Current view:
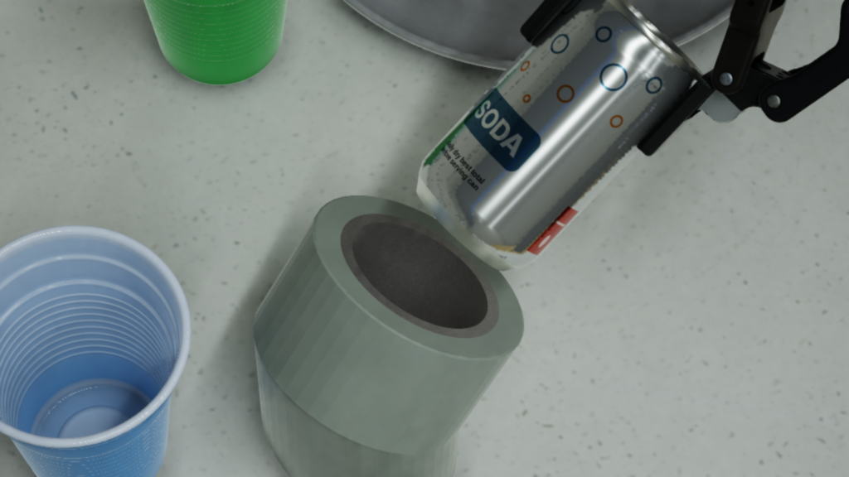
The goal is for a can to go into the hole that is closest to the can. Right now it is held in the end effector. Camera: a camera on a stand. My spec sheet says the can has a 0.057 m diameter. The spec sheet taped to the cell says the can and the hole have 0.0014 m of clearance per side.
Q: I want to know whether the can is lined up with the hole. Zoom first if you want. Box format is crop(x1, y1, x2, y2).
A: crop(270, 0, 730, 460)
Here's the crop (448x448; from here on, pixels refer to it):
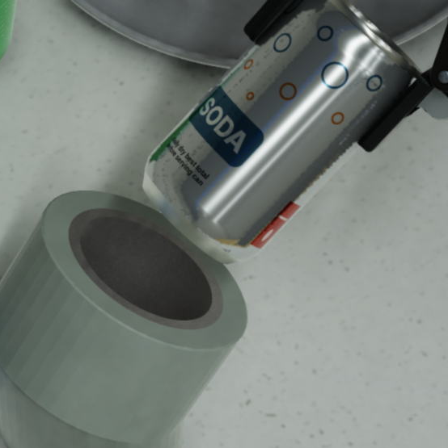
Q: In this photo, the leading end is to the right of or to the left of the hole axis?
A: right
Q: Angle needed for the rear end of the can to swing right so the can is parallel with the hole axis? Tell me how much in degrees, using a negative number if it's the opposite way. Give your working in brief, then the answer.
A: Leading end at (185, 224)
50 mm back along its center line: (273, 130)
If it were straight, that would be at (249, 127)
The difference has a component of 21.6 px right
At about 2.62 px/mm, that's 21.6 / 2.62 = 8.2 mm
Its rear end leans asin(8.2 / 50) = 9° that way, so its leading end points left
Answer: -9
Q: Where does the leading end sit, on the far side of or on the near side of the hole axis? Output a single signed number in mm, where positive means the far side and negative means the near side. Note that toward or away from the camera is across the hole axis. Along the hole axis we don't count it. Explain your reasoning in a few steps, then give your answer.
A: Leading end at (185, 224), hole at (146, 267)
Gap along the axis ≈ 30.3 mm
Pushed straight in, it lands at (147, 280)
Its miss has a component of 10.1 px to the near side
Scale that way ≈ 1.25 px/mm
Offset = 10.1 / 1.25 = 8.1 mm
Answer: -8.1
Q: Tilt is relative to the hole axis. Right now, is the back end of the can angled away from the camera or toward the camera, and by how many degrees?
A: Away from the camera, 19 degrees
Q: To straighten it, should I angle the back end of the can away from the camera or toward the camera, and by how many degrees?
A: Toward the camera, 19 degrees
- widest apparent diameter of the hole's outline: 151 px
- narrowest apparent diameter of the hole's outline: 74 px
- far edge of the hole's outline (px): (166, 237)
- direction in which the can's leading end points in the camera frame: [-0.67, 0.72, 0.17]
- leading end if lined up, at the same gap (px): (183, 211)
